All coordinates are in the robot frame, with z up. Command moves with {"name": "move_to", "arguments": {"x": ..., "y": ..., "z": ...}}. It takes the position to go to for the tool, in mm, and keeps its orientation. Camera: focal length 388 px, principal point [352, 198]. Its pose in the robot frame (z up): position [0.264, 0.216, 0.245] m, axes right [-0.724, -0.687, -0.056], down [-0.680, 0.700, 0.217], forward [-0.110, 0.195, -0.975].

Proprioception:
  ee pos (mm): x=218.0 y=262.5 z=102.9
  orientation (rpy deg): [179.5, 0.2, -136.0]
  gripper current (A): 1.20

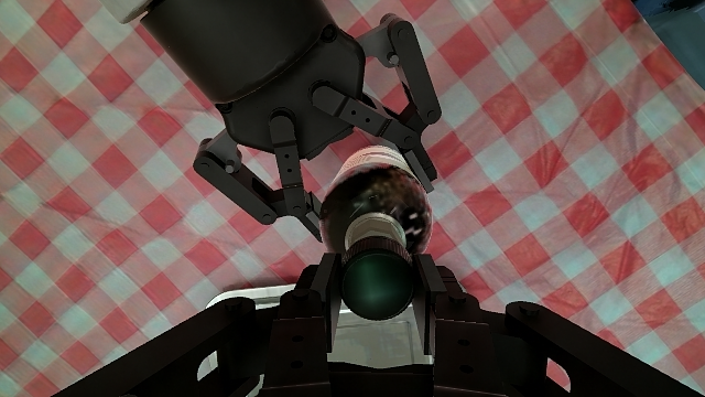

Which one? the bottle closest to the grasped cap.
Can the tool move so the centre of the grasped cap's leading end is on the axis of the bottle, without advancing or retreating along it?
{"name": "move_to", "arguments": {"x": 221.4, "y": 259.8, "z": 102.9}}
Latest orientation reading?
[179.5, 0.2, -136.0]
